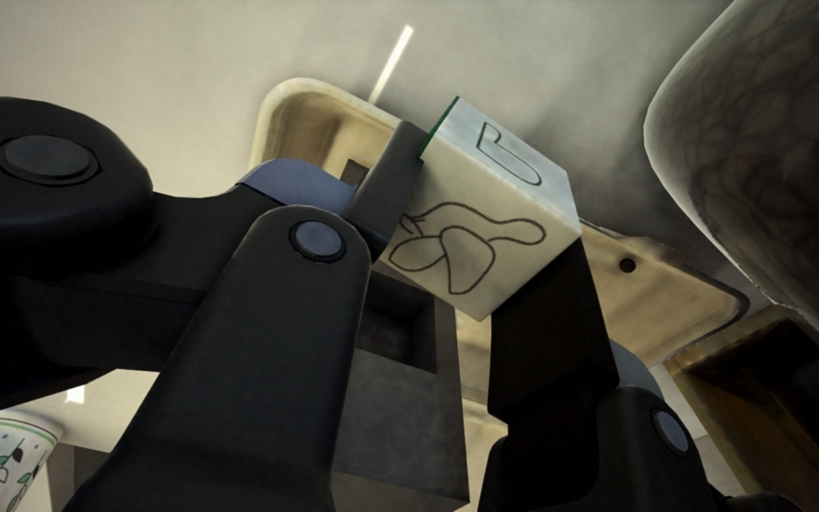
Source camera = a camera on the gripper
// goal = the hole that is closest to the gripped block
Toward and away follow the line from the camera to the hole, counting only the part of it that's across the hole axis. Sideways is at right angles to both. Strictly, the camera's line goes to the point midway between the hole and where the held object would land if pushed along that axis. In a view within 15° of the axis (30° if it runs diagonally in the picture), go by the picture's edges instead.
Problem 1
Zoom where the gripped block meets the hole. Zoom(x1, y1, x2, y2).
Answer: zoom(220, 130, 550, 460)
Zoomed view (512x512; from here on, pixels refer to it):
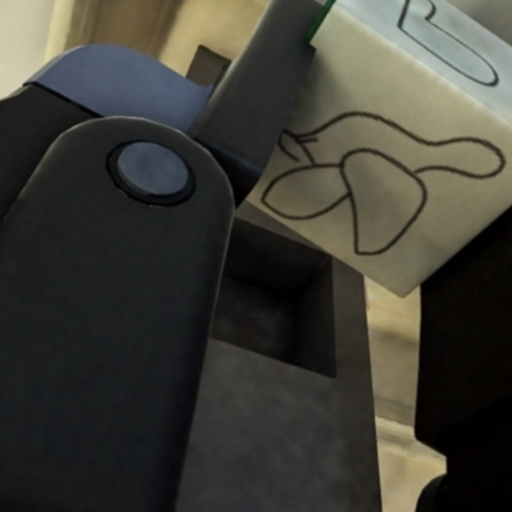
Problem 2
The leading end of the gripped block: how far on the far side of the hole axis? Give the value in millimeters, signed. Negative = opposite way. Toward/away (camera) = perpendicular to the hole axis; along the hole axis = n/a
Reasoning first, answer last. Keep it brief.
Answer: Leading end at (331, 187), hole at (258, 282)
Gap along the axis ≈ 26.2 mm
Pushed straight in, it lands at (262, 283)
Its miss has a component of 1.4 px away from the camera
Scale that way ≈ 3.78 px/mm
Offset = 1.4 / 3.78 = 0.4 mm
Answer: +0.4
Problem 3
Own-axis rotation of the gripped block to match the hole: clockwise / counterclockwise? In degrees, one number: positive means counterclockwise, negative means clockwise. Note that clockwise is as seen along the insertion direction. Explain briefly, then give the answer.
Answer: Across its leading end, its midline runs from (247, 133) to (412, 239)
Matched to the hole, that would run from (242, 145) to (412, 224)
So it's rolled about 14° clockwise
Answer: +14
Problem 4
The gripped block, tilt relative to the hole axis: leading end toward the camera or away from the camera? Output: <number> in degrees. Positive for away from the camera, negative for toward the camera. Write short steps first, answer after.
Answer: If it were straight, the gripped block would be seen about 58° from end-on
It's seen about 56° from end-on
Its rear end leans 58 - 56 = 2° toward the camera, so its leading end points away from the camera
Answer: +2
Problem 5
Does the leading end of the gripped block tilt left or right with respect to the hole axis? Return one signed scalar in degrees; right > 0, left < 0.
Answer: -2
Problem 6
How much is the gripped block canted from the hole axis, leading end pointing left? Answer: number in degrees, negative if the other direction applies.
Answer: +2
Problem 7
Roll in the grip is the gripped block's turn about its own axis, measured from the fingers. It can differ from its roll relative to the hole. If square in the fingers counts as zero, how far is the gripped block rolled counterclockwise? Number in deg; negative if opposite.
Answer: -5
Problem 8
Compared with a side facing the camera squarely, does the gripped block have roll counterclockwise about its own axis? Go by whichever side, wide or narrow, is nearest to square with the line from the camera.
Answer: yes
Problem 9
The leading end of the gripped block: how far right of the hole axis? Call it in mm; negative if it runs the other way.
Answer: +0.7
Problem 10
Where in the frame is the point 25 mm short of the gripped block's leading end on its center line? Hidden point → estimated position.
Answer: (428, 64)
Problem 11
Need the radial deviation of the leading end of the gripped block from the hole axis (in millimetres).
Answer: 0.8 mm
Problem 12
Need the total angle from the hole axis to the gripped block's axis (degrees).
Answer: 3°
